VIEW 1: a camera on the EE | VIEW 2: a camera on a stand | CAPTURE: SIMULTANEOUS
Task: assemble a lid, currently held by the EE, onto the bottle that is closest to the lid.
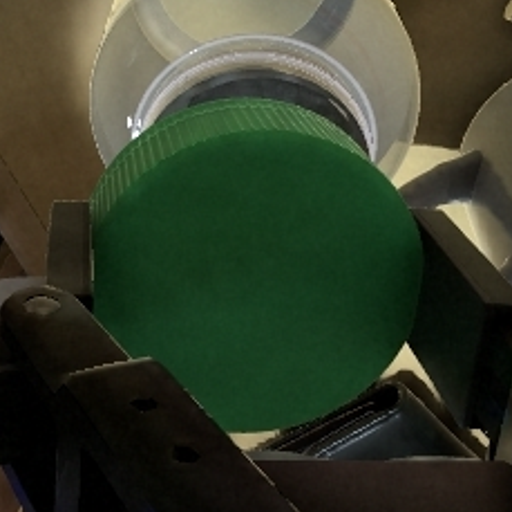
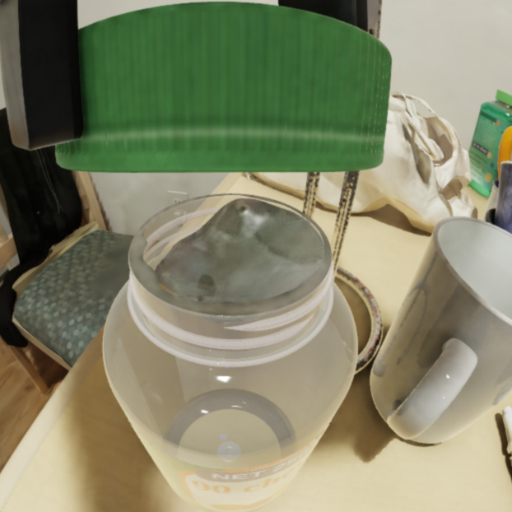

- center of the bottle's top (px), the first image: (252, 174)
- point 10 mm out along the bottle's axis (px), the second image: (229, 203)

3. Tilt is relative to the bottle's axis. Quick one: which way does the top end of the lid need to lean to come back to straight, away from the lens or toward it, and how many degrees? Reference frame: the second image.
Toward the lens, 12°
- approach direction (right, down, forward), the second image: [0.04, 0.67, 0.74]
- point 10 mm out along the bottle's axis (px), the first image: (253, 198)
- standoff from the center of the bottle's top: 25.6 mm

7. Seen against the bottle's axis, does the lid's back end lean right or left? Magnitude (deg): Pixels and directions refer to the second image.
right, 1°

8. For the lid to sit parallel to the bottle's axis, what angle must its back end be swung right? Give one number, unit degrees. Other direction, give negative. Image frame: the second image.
-1
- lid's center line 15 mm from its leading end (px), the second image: (218, 64)
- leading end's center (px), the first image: (234, 245)
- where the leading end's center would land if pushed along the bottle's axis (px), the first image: (233, 180)

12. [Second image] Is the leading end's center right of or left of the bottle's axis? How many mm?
left, 1.8 mm

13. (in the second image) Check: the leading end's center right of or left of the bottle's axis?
left
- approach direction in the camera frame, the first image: [0.17, -0.47, 0.86]
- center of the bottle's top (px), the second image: (230, 239)
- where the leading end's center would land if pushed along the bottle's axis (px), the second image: (222, 249)
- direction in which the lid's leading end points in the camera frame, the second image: [0.01, 0.81, 0.59]

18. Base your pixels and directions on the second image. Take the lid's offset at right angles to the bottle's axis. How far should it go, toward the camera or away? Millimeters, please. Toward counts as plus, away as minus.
-3.8 mm

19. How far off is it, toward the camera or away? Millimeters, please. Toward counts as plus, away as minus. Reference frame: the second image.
+3.8 mm
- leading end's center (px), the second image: (219, 142)
